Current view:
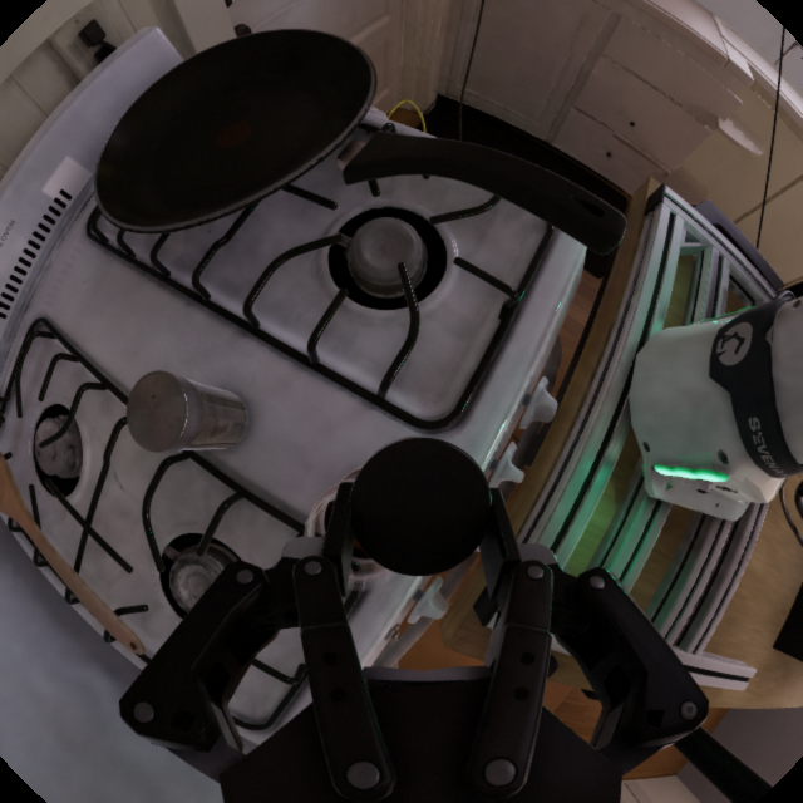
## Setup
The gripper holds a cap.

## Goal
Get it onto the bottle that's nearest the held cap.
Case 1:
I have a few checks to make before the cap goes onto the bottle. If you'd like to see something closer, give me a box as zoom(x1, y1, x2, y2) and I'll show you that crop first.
zoom(240, 360, 590, 710)
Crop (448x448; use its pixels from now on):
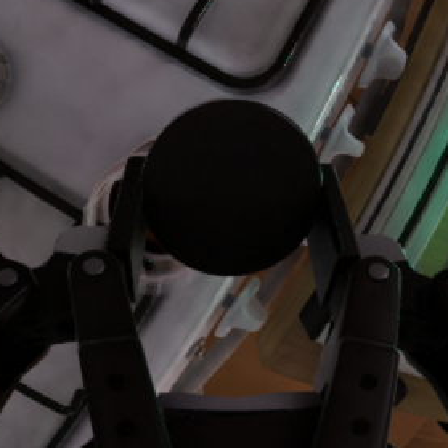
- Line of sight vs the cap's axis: 12°
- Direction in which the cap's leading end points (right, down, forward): [-0.04, 0.08, 1.00]
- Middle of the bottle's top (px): (147, 235)
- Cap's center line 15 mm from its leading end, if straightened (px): (231, 188)
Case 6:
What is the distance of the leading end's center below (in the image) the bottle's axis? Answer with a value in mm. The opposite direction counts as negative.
-19.5
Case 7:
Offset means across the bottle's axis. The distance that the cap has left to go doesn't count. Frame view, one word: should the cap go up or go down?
down
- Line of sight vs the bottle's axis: 18°
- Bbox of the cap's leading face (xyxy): [144, 97, 308, 256]
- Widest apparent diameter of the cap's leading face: 164 px
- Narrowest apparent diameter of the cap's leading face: 158 px
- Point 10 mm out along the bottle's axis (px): (144, 244)
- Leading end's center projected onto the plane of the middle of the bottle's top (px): (226, 176)
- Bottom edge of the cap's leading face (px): (227, 256)
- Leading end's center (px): (227, 179)
